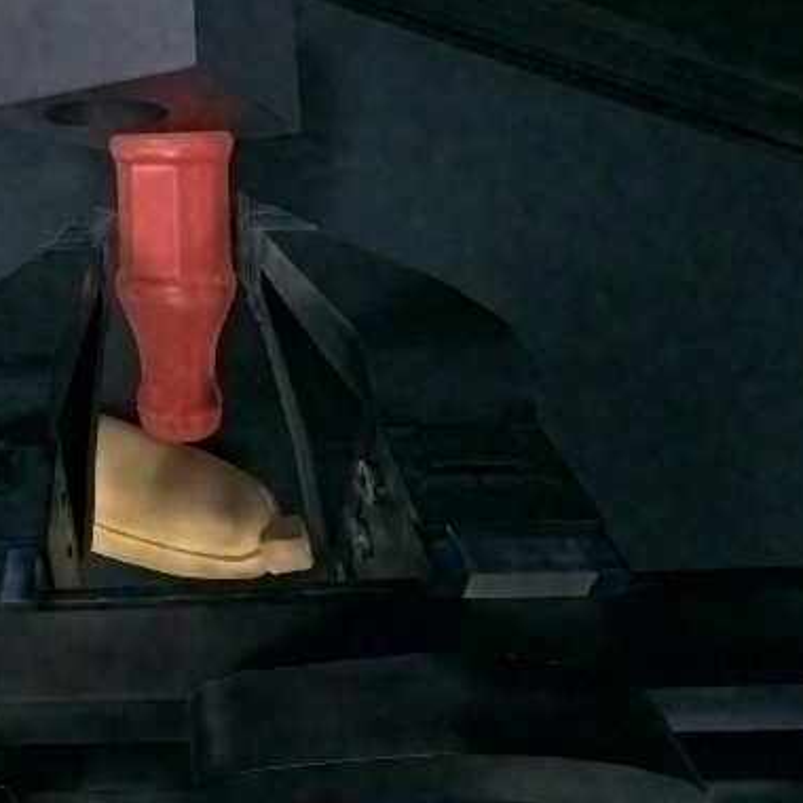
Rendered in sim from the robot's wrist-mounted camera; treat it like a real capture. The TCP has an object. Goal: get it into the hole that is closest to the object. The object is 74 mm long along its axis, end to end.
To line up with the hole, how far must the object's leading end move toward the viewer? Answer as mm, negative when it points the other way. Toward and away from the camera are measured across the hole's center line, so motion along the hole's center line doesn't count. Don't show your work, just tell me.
-0.4
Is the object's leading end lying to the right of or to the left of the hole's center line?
Right
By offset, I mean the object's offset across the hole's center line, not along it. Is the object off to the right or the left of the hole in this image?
The right
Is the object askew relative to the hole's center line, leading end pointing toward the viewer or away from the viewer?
Toward
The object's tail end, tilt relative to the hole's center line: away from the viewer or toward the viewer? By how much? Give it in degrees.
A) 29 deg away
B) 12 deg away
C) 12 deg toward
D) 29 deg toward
B
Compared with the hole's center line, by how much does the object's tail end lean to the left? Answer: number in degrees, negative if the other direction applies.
-1
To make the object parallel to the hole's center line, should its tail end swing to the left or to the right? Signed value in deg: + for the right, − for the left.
-1
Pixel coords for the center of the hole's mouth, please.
(105, 114)
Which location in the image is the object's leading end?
(170, 132)
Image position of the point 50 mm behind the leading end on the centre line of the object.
(177, 330)
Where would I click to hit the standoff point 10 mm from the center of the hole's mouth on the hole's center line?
(106, 154)
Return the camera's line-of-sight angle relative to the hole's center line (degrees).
76 deg
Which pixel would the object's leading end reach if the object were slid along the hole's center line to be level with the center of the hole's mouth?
(170, 112)
